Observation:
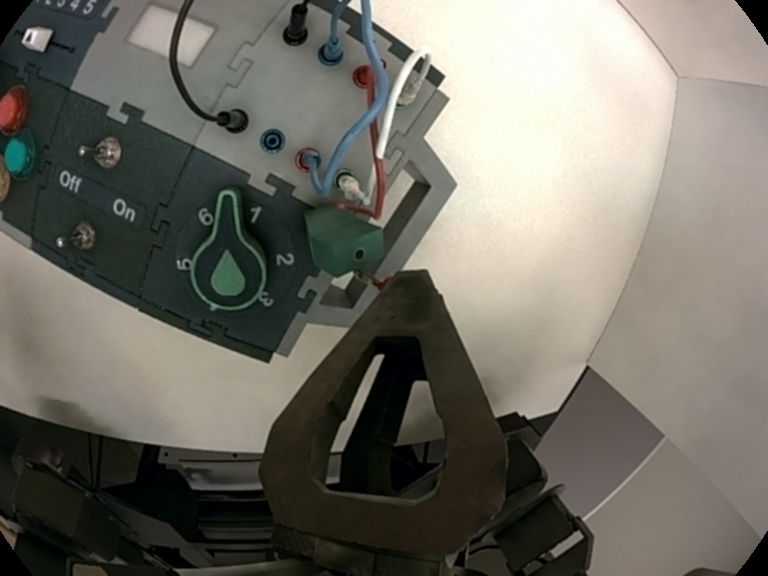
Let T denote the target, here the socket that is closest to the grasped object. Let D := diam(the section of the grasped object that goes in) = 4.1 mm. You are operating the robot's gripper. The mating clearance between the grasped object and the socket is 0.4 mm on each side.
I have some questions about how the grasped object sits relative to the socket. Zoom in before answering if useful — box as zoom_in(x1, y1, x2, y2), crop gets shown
zoom_in(320, 220, 420, 320)
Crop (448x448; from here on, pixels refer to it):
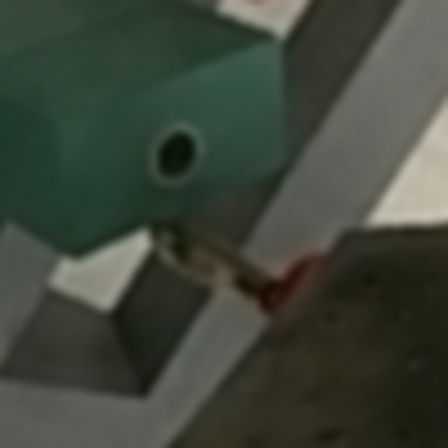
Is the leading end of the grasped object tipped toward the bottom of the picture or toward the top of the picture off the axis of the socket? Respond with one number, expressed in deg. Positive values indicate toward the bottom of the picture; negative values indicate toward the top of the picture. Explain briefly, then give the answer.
Leading end at (156, 231)
10 mm back along its center line: (232, 275)
If it were straight, that would be at (229, 271)
The difference has a component of 2.5 px toward the bottom of the picture
At about 11.69 px/mm, that's 2.5 / 11.69 = 0.2 mm
Its back end leans asin(0.2 / 10) = 1° that way, so its leading end points toward the top of the picture
Answer: -1
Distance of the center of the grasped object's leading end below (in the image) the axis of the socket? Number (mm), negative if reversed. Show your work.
Leading end at (156, 231), socket at (176, 155)
Gap along the axis ≈ 2.2 mm
Pushed straight in, it lands at (141, 223)
Its miss has a component of 75.8 px toward the bottom of the picture
Scale that way ≈ 10.98 px/mm
Offset = 75.8 / 10.98 = 6.9 mm
Answer: 6.9
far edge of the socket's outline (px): (193, 165)
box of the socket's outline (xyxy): [154, 129, 197, 181]
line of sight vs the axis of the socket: 44 degrees
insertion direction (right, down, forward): [-0.68, -0.38, 0.63]
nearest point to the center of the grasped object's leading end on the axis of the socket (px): (191, 163)
